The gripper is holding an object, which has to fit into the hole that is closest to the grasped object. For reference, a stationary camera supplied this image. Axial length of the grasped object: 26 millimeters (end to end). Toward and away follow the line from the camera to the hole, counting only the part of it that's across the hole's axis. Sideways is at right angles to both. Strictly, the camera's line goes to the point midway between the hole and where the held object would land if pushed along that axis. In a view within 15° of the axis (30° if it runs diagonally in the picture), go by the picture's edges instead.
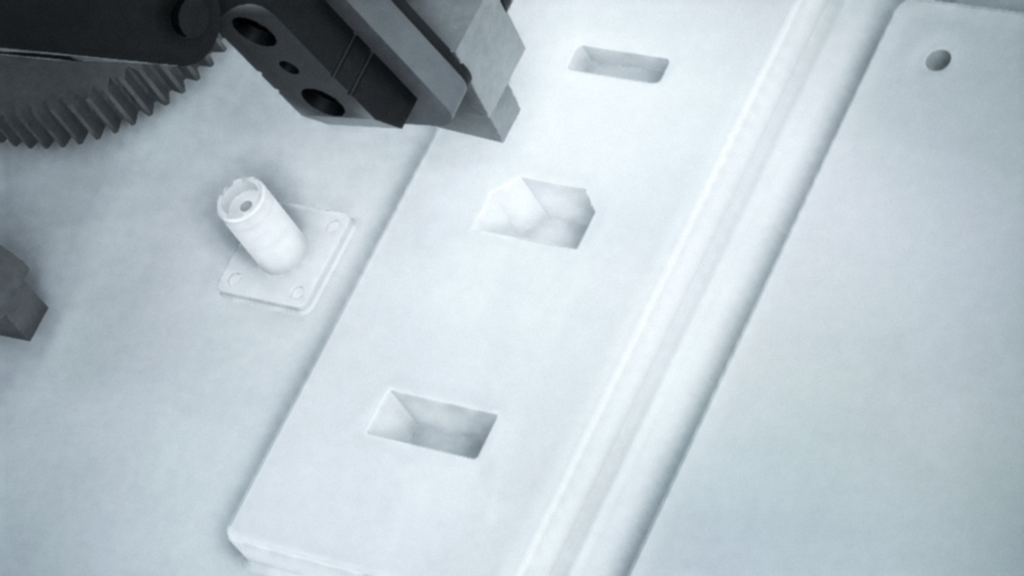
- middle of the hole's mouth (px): (537, 210)
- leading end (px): (465, 108)
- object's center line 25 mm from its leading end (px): (410, 5)
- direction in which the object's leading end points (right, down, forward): [0.29, 0.52, 0.80]
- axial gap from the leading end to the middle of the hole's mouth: 24.7 mm
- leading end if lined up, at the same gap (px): (471, 114)
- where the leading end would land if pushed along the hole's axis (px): (531, 204)
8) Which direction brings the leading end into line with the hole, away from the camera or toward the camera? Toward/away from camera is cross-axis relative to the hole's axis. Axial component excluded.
toward
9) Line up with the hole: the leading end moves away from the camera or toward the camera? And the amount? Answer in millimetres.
toward, 1.7 mm
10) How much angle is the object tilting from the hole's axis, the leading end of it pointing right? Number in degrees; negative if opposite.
-4
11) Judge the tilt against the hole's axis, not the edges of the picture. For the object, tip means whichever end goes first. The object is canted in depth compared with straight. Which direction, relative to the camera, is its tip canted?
Away from the camera
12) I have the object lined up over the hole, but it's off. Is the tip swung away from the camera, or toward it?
Away from the camera.
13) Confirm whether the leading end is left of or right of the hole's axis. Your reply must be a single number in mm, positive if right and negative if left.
-0.2
